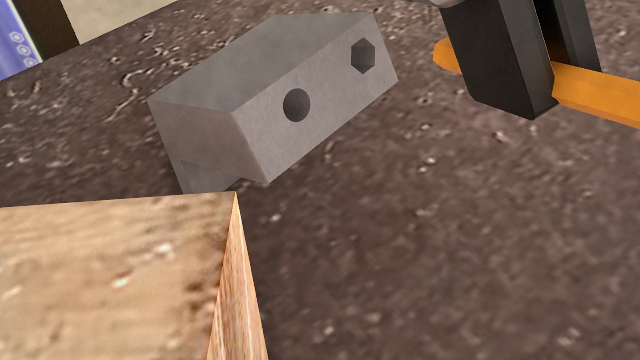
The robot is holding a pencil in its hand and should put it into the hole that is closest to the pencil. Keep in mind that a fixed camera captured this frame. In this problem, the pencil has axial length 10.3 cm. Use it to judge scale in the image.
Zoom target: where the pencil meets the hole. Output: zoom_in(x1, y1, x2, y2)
zoom_in(340, 0, 520, 180)
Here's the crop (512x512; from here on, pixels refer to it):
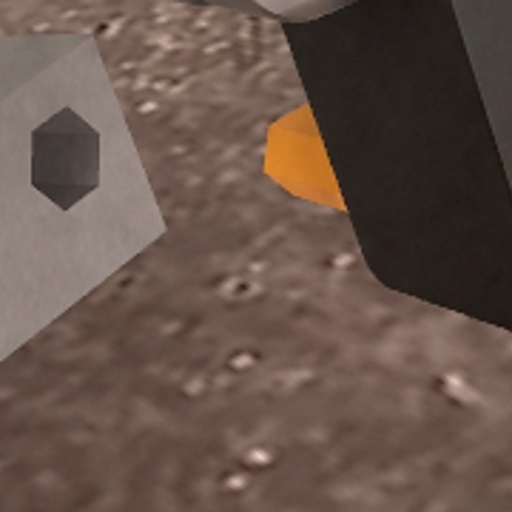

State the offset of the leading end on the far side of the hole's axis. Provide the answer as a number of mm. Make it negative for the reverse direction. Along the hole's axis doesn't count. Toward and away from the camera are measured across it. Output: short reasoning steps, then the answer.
Leading end at [300, 149], hole at [65, 158]
Gap along the axis ≈ 32.7 mm
Pushed straight in, it lands at [51, 142]
Its miss has a component of 15.5 px towards the camera
Scale that way ≈ 7.83 px/mm
Offset = 15.5 / 7.83 = 2.0 mm
So: -2.0

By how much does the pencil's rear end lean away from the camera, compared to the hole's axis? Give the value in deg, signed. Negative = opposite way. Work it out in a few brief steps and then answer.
If it were straight, the pencil would be seen about 47° from end-on
It's seen about 34° from end-on
Its rear end leans 47 - 34 = 13° towards the camera, so its leading end points away from the camera
So: -13

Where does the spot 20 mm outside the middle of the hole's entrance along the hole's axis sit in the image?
[210, 164]

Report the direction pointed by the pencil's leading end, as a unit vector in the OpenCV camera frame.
[-0.40, -0.30, 0.87]

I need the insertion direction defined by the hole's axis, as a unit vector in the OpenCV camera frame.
[-0.61, -0.15, 0.78]

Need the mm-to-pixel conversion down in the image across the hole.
10.4

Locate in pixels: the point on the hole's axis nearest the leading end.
[314, 168]
